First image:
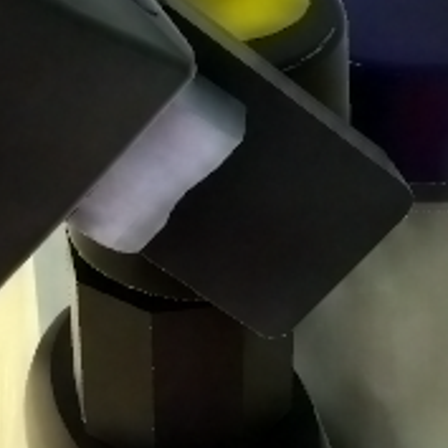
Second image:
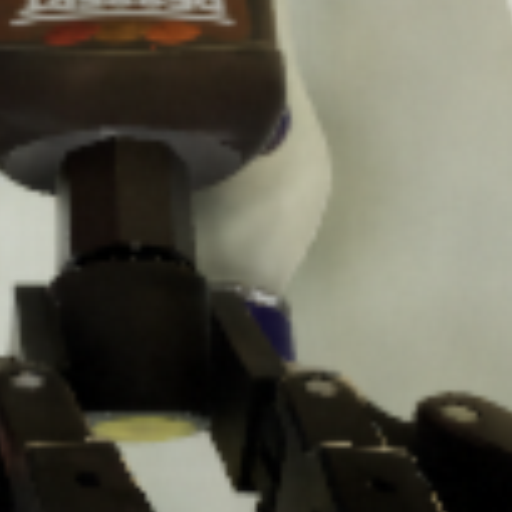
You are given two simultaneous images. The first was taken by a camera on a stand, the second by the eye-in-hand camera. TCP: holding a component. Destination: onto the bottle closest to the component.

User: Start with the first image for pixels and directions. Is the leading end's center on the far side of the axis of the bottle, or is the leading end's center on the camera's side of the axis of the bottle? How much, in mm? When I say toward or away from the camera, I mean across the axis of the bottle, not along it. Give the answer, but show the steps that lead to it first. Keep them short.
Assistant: The first image: leading end at [208, 216], bottle at [178, 242]
The second image: leading end at [125, 291], bottle at [126, 272]
Let g be the gap along the axis, d the offset away from the first image's camera, and s the offset to the right in the first image
s ≈ 3.4 mm
In the first image it looks 2.8 mm out along the axis: 0.81 g + 0.59 d - 0.01 s = 2.8
In the second image it looks -0.4 mm across the axis (right is positive): 0.89 d - 0.46 s = -0.4
Solving: g = 2.5 mm, d = 1.3 mm
=> 1.3 mm to the far side
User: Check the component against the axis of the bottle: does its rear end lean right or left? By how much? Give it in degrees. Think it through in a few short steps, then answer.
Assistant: Leading end at [208, 216]
20 mm back along its center line: [210, 60]
If it were straight, that would be at [207, 61]
The difference has a component of 2.5 px right
At about 9.49 px/mm, that's 2.5 / 9.49 = 0.3 mm
Its rear end leans asin(0.3 / 20) = 1° that way, so its leading end points left
=> 1° right
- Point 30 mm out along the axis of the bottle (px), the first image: [174, 4]
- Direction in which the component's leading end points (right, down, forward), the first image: [0.02, 0.77, 0.63]
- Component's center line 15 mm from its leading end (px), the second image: [129, 367]
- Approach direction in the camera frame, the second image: [0.00, -0.89, 0.46]
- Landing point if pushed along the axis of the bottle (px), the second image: [125, 279]
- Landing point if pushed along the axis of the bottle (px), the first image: [208, 234]
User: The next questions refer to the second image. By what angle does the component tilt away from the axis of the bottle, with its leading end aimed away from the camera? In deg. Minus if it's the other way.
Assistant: -1
